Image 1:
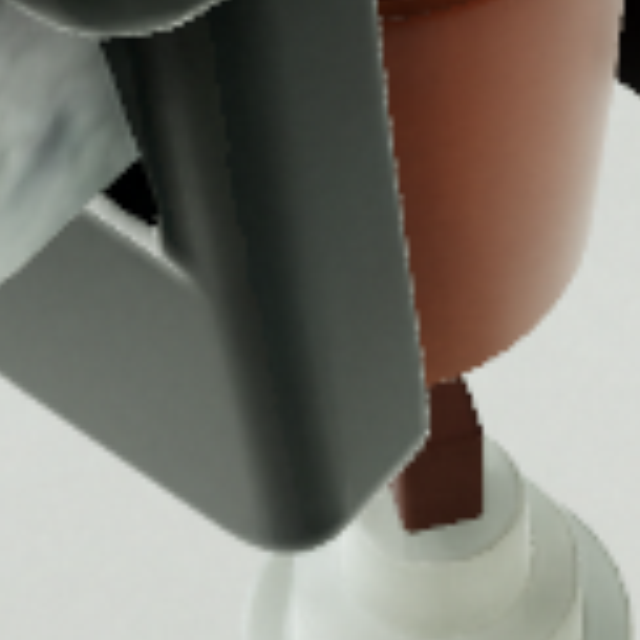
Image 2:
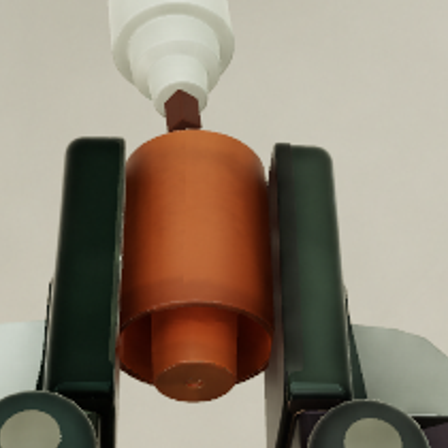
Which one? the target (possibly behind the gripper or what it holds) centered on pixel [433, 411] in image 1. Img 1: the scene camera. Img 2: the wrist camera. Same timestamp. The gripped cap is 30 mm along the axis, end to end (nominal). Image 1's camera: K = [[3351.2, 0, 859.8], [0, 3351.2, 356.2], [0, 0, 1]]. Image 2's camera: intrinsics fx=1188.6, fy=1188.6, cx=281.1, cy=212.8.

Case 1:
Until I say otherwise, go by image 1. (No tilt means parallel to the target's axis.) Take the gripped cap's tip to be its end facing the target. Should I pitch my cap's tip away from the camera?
No.

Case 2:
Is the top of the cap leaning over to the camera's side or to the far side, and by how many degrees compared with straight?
To the camera's side, 7 degrees.

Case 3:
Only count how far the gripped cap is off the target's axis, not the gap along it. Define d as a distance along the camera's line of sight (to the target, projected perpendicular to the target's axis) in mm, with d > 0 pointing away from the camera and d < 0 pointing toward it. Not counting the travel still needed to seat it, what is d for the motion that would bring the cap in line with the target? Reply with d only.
-2

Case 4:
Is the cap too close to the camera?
No.

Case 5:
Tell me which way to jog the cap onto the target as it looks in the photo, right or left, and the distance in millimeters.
Right, 3 millimeters

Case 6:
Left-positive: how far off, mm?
3 mm

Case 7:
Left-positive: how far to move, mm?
-3 mm
